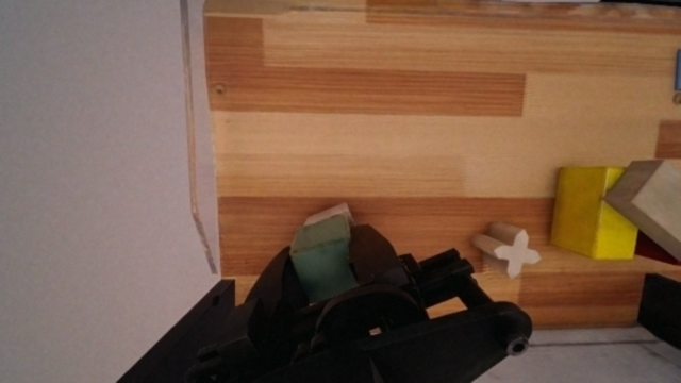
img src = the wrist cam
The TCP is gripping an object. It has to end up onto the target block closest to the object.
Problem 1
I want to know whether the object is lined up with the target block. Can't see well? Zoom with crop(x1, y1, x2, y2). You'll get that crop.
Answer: crop(260, 180, 380, 300)
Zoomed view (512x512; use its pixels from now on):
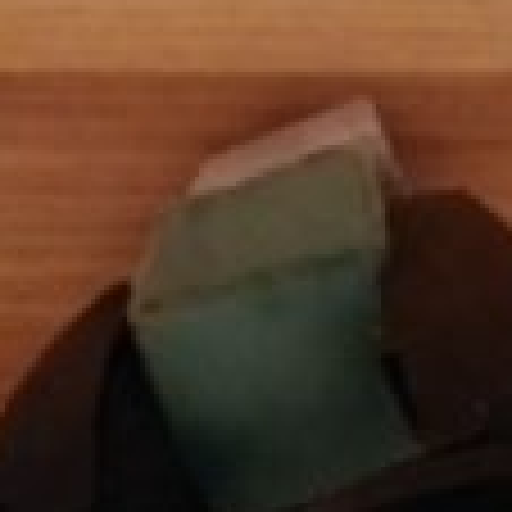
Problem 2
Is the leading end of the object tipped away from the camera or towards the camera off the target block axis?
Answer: towards
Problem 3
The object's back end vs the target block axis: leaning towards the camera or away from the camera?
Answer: away
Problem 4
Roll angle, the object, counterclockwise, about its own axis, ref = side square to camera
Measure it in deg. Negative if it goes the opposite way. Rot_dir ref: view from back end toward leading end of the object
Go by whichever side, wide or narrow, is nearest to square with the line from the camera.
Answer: 17
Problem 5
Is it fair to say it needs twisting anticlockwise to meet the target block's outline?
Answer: Yes
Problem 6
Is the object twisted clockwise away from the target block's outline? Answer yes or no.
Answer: Yes
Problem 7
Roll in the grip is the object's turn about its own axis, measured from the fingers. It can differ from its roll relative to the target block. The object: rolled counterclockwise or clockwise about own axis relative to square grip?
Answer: clockwise
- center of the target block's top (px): (317, 257)
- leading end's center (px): (292, 269)
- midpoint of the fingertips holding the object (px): (290, 310)
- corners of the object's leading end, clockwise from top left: (159, 200), (365, 144), (419, 334), (224, 386)
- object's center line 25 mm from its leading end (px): (291, 374)
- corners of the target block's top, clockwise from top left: (178, 202), (379, 122), (453, 310), (257, 388)
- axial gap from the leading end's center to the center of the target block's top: 3.1 mm
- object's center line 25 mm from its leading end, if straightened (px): (289, 343)
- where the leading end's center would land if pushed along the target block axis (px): (293, 262)
